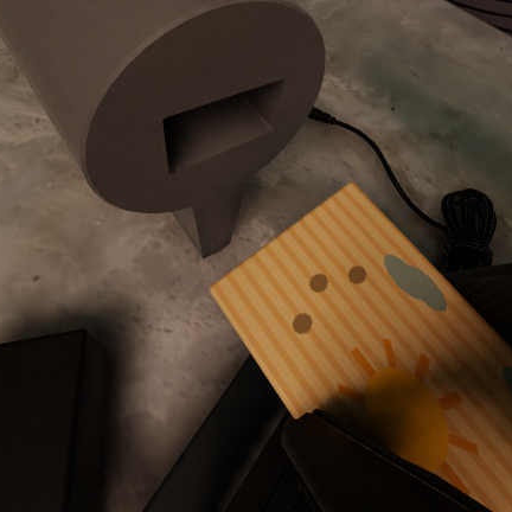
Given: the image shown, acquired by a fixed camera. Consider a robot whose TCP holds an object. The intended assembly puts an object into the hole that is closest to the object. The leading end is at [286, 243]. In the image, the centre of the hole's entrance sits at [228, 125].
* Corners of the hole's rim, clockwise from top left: [162, 118], [285, 77], [273, 130], [169, 175]
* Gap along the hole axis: 32 mm
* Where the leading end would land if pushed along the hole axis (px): [193, 127]
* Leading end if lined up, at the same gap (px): [316, 229]
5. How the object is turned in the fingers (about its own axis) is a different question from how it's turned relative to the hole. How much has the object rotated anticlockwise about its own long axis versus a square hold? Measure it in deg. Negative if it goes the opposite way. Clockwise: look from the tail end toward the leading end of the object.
15
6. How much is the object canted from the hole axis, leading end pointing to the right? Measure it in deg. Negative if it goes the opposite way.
0
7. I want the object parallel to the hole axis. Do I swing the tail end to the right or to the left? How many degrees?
0°
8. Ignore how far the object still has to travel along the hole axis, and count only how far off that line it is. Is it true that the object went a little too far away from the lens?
No
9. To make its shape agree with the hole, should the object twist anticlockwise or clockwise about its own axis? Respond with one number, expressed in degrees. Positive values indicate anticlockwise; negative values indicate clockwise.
-14
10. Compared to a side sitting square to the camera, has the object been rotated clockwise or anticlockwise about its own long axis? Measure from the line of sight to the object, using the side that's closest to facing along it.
Clockwise
